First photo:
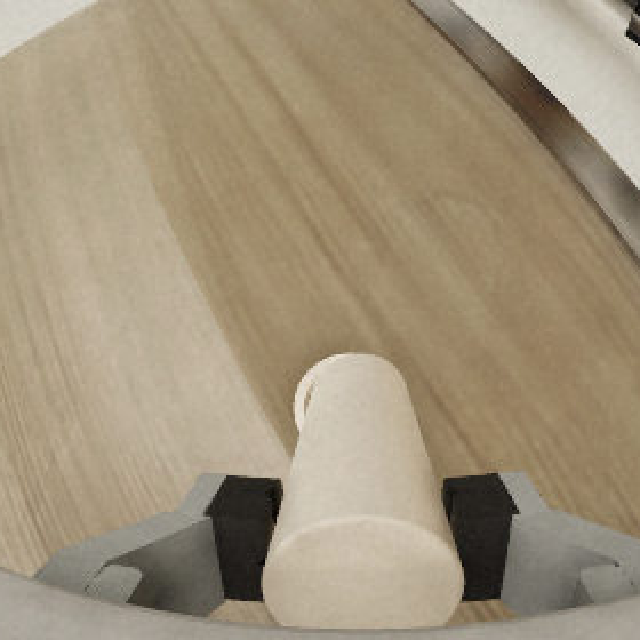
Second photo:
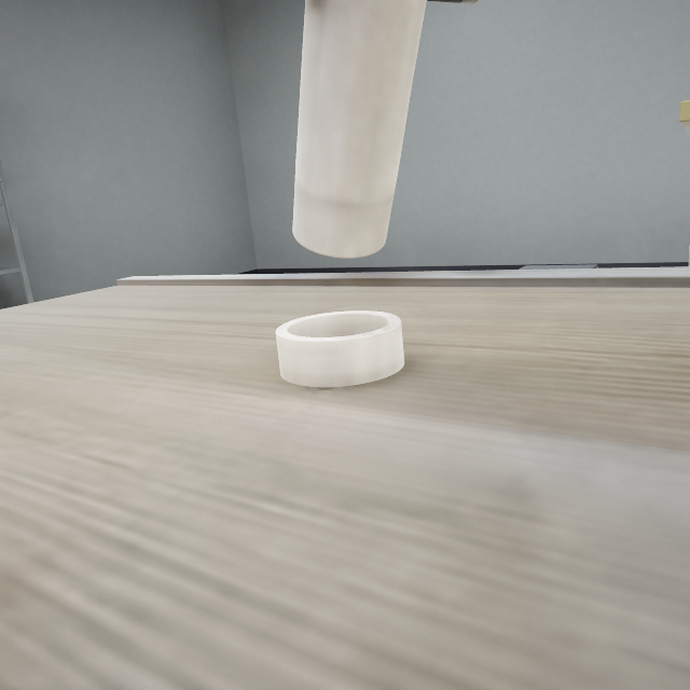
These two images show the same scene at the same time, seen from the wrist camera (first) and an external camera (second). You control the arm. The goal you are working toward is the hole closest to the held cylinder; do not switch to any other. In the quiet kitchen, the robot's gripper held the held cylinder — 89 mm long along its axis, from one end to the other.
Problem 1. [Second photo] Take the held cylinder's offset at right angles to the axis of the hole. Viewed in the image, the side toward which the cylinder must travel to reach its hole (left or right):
Left
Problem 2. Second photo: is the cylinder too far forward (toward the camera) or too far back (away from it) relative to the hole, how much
too far back, 2 mm
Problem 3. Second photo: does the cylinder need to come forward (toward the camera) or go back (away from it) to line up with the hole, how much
forward, 2 mm
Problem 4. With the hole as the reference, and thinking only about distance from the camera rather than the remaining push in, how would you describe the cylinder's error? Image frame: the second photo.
Further from the camera than the target
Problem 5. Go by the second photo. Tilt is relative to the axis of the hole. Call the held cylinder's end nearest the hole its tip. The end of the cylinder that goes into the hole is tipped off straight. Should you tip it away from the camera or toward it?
toward
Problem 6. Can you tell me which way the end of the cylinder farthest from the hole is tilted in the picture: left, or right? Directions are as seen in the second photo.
Right
